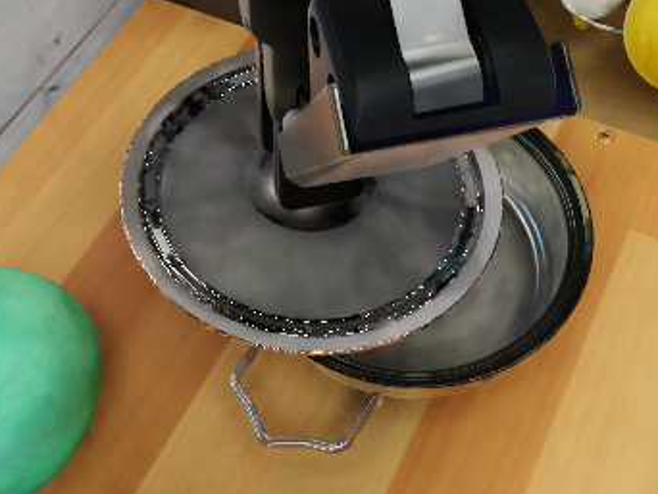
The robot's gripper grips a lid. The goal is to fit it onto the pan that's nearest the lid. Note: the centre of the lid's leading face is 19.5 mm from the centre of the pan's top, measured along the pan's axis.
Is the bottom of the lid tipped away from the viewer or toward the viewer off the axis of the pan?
Toward
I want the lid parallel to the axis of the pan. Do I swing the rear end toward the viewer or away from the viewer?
Toward
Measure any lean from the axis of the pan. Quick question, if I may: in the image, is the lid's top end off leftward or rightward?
It is off 6° rightward.
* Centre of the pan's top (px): [405, 215]
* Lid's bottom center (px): [308, 185]
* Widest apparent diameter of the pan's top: 363 px
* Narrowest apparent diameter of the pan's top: 304 px
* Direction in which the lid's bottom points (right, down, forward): [0.03, 0.62, 0.78]
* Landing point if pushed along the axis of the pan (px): [313, 222]
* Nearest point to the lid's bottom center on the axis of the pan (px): [406, 177]
